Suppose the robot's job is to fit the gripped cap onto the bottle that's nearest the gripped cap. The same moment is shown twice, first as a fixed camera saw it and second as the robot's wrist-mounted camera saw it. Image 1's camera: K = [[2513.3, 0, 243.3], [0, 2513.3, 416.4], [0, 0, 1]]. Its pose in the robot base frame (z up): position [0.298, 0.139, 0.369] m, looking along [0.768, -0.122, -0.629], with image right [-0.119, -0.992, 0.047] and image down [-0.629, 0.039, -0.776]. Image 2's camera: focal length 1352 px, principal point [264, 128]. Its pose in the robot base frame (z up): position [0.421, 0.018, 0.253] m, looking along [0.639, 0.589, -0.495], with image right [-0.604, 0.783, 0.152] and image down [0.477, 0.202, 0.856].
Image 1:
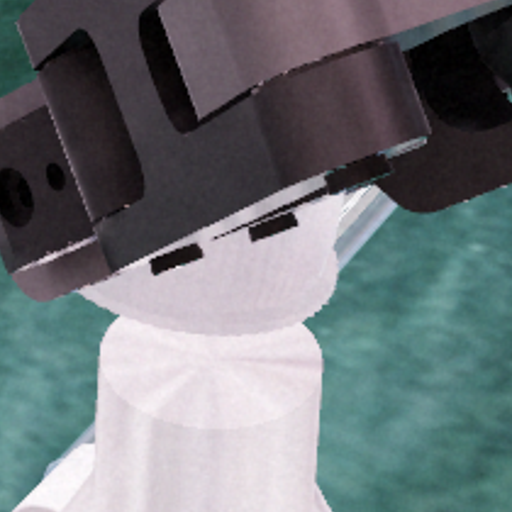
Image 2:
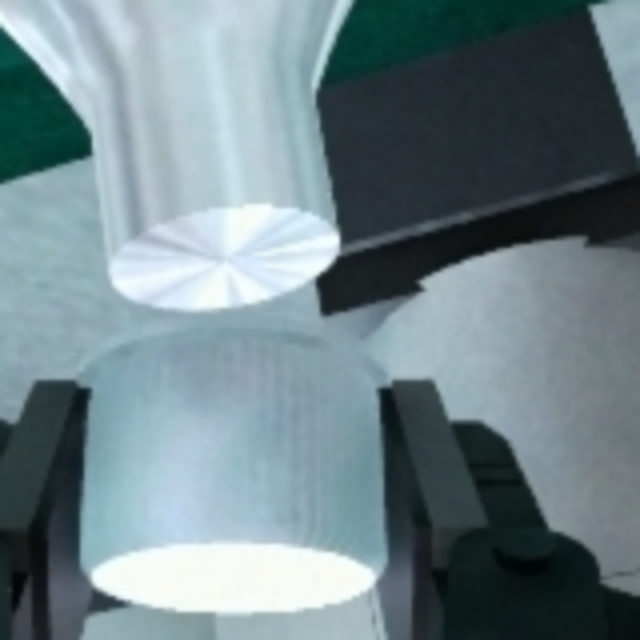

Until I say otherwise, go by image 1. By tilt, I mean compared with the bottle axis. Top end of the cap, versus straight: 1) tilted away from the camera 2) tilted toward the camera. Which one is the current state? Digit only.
1
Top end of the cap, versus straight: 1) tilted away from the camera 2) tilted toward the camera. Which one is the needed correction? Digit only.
2
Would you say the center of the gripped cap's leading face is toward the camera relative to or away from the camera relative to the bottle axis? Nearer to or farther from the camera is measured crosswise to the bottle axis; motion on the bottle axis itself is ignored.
away
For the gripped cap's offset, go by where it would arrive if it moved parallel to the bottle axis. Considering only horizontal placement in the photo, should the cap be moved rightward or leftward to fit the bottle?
It should be moved rightward.
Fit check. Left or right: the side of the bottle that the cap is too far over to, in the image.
Left
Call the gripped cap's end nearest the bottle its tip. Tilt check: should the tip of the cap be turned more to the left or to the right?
right
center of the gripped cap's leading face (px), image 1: [187, 252]
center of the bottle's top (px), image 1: [211, 356]
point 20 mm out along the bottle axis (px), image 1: [218, 214]
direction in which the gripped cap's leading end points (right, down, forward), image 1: [-0.18, 0.81, 0.56]
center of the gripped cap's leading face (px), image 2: [235, 378]
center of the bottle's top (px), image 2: [225, 262]
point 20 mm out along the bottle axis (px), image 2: [251, 435]
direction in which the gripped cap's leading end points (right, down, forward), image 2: [0.00, -0.85, 0.53]
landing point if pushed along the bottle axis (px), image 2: [220, 282]
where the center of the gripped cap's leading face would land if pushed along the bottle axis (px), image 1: [184, 333]
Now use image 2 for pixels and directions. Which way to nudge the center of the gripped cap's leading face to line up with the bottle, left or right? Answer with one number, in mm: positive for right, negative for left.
1
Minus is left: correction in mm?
1 mm
